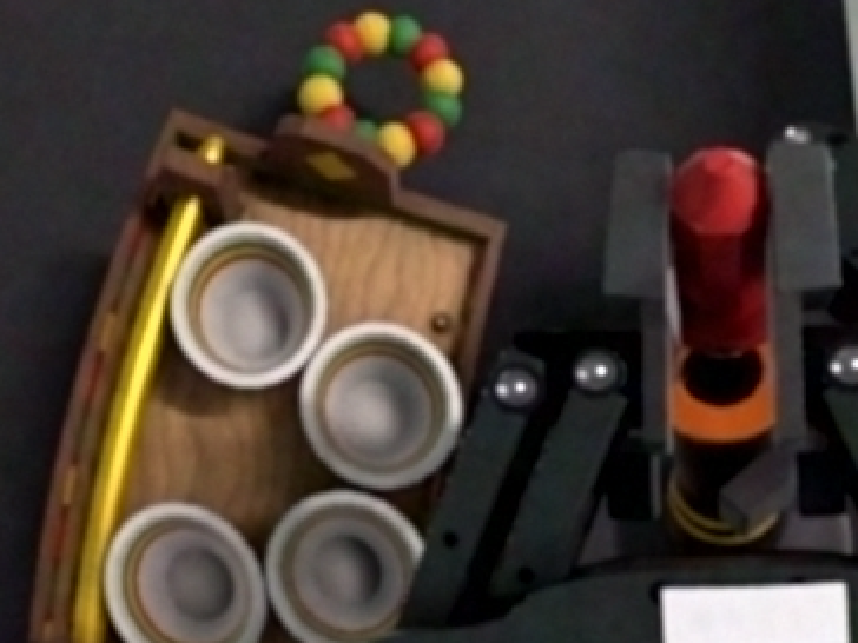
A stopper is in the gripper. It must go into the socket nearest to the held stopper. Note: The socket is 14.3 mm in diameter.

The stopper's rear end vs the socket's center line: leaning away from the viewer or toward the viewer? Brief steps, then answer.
If it were straight, the stopper would be seen about 33° from end-on
It's seen about 26° from end-on
Its rear end leans 33 - 26 = 7° toward the viewer, so its leading end points away from the viewer
Final answer: Toward

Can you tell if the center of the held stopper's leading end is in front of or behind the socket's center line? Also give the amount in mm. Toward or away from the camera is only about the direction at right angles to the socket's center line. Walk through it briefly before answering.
Leading end at [722, 325], socket at [719, 368]
Gap along the axis ≈ 8.3 mm
Pushed straight in, it lands at [723, 351]
Its miss has a component of 17.8 px away from the viewer
Scale that way ≈ 4.86 px/mm
Offset = 17.8 / 4.86 = 3.7 mm
Final answer: Behind, 3.7 mm
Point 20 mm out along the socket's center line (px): [716, 304]
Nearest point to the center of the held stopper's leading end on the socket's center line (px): [718, 344]
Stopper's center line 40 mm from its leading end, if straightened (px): [718, 160]
